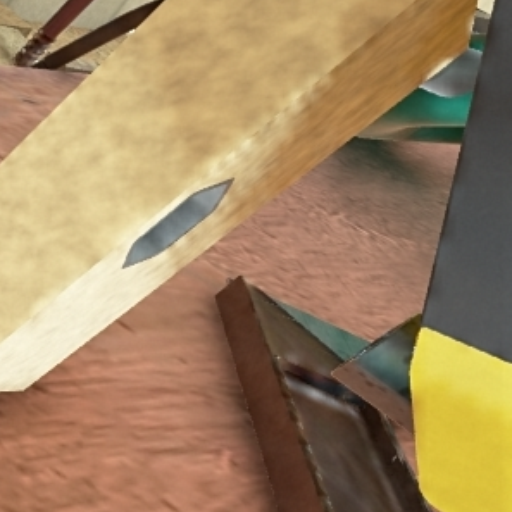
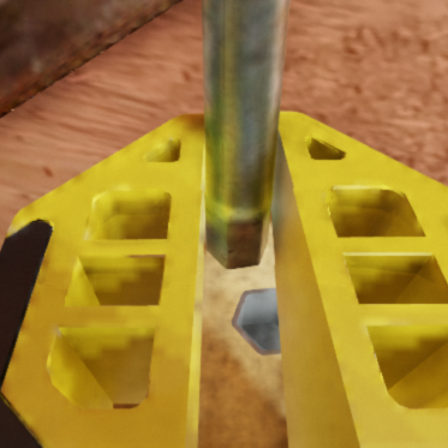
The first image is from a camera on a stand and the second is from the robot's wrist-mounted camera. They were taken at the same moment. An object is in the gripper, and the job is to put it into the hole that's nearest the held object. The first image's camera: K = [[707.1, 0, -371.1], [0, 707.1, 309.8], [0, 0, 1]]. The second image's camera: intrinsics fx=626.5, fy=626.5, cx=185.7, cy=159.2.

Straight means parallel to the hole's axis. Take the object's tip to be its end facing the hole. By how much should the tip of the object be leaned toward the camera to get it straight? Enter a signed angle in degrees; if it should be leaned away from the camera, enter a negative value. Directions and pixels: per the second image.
2.5°

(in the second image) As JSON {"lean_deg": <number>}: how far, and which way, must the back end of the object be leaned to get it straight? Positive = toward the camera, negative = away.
{"lean_deg": -2.5}

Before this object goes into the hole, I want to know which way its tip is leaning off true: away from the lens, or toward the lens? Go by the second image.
Away from the lens

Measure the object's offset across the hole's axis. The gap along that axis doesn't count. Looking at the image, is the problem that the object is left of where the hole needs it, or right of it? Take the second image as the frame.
It's left of it.

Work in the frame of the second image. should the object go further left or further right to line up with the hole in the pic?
further right

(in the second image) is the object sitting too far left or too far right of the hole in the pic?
too far left

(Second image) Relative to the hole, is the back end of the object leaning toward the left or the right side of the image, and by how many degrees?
Toward the left side, 4.2 degrees

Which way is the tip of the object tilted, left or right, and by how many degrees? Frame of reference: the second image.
Right, 4.2 degrees
